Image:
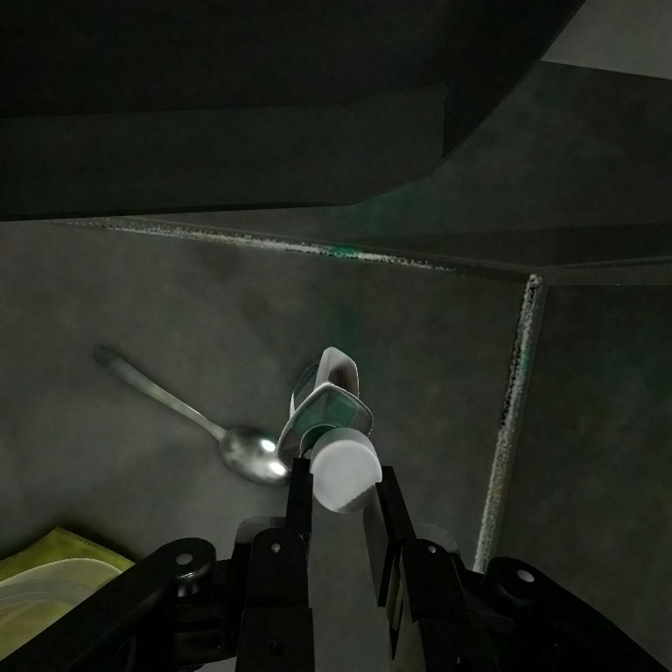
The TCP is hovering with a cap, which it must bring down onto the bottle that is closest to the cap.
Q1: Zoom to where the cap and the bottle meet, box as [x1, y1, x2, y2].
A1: [250, 370, 400, 520]
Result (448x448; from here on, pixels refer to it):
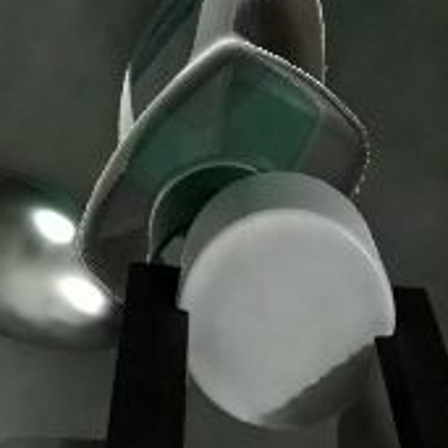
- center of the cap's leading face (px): [279, 269]
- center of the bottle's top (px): [224, 287]
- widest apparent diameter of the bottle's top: 160 px
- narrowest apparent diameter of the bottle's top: 148 px
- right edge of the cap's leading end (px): [377, 263]
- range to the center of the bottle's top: 16.1 cm
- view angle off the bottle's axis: 27°
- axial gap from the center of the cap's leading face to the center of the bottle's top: 8.4 mm
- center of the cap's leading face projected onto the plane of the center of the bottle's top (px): [276, 238]
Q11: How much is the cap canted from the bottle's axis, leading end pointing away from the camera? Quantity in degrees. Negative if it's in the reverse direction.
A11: +10
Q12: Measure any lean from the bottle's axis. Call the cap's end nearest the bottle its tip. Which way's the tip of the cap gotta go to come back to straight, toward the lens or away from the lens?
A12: Toward
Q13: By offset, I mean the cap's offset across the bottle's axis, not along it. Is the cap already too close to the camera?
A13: Yes
